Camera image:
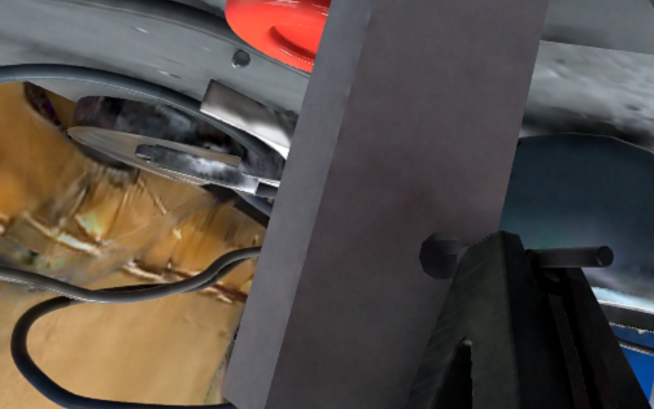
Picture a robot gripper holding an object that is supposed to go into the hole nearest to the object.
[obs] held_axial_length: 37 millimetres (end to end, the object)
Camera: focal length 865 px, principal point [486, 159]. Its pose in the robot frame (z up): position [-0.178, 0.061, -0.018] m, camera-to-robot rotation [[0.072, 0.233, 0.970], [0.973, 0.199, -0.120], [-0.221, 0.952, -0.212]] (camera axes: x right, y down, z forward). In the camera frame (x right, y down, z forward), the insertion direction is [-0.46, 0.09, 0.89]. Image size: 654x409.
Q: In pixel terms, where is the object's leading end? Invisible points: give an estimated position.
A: [467, 259]

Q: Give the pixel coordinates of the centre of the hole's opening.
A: [441, 255]

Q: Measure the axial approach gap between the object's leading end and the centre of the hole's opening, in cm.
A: 0.11

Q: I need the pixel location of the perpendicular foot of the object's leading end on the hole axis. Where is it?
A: [444, 256]

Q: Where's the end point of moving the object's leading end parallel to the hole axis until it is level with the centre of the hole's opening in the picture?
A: [464, 259]

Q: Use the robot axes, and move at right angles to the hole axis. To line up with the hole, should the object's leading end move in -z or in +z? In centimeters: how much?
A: 0.04 cm +z

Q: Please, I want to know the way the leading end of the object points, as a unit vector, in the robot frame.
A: [0.85, -0.53, 0.02]

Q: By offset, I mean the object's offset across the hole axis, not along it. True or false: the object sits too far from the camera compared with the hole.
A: True

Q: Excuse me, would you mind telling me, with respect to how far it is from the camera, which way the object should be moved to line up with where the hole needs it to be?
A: Nearer the camera

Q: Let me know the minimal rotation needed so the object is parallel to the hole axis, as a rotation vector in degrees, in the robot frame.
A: [1, 1, 0]

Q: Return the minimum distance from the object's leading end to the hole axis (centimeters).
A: 0.40
